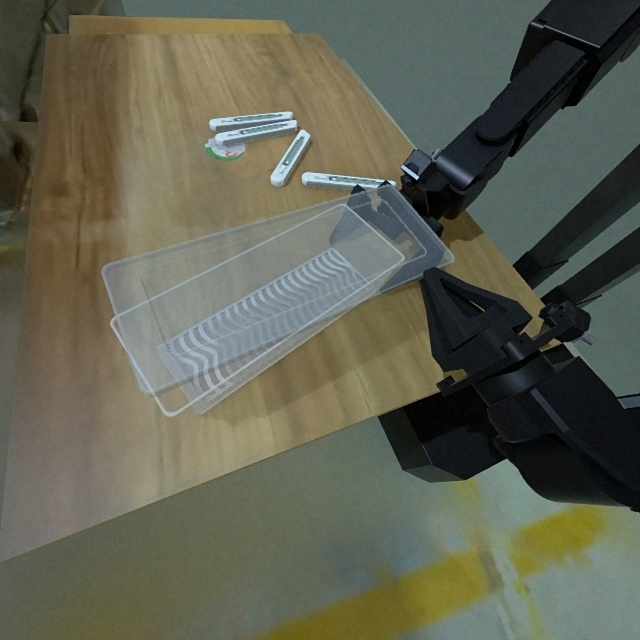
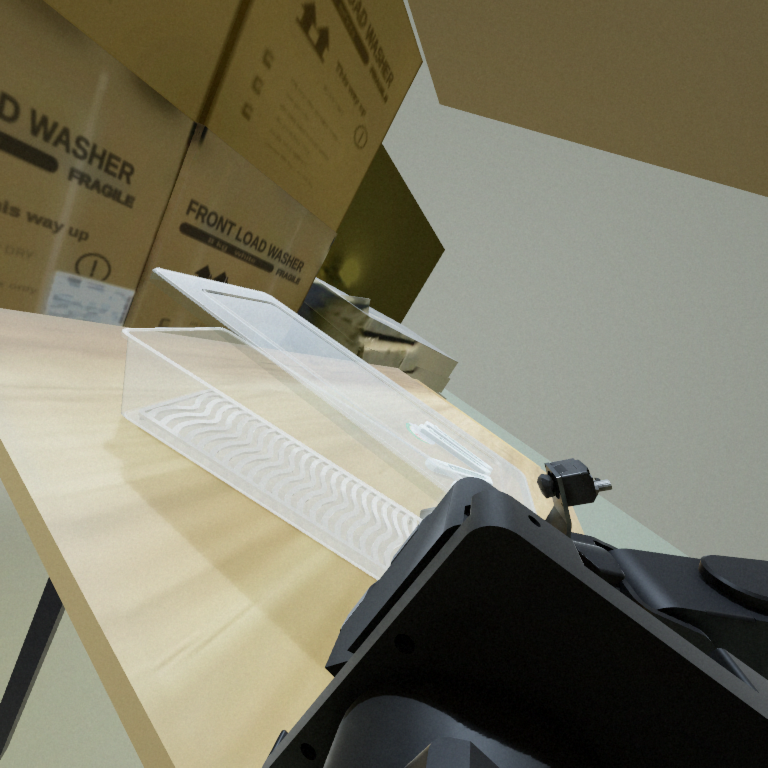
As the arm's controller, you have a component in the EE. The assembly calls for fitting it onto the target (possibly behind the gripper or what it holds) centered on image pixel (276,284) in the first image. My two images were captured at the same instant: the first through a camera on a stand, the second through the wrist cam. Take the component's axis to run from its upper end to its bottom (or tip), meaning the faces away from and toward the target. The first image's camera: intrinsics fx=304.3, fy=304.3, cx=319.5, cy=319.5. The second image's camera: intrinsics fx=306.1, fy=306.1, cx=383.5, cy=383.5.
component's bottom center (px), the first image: (298, 268)
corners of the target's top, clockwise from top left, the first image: (106, 319), (343, 201), (408, 257), (167, 421)
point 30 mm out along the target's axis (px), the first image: (276, 265)
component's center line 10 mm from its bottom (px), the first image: (299, 261)
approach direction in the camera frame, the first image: [-0.11, 0.49, 0.86]
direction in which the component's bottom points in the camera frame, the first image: [-0.15, 0.46, 0.88]
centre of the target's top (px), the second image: (325, 417)
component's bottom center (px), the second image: (352, 390)
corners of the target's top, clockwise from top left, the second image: (115, 327), (224, 327), (464, 478), (484, 561)
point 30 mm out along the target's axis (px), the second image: (342, 387)
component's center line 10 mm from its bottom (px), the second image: (359, 379)
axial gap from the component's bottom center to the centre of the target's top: 38.2 mm
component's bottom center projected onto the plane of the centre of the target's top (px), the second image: (328, 432)
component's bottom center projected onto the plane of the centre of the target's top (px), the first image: (296, 292)
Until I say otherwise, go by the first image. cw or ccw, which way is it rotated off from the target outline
cw
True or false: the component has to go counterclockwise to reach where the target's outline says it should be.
True.
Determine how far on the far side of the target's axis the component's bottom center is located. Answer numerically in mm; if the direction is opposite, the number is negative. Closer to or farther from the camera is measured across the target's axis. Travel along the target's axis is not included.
-8.5
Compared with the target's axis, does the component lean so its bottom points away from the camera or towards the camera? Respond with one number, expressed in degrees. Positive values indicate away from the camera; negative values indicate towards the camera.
2
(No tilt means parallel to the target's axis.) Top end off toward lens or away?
toward
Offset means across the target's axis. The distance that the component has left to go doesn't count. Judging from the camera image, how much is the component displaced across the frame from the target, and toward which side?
20.1 mm toward the right
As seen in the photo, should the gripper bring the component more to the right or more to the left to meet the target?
It should bring it more to the left.
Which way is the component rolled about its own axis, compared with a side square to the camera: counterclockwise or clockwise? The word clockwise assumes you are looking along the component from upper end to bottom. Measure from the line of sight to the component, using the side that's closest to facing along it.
counterclockwise
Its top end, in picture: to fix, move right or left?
left
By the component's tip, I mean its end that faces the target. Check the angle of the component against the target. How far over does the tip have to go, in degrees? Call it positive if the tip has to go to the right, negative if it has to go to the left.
+2°
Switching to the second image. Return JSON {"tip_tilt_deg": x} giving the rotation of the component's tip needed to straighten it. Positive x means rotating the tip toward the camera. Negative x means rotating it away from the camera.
{"tip_tilt_deg": 3}
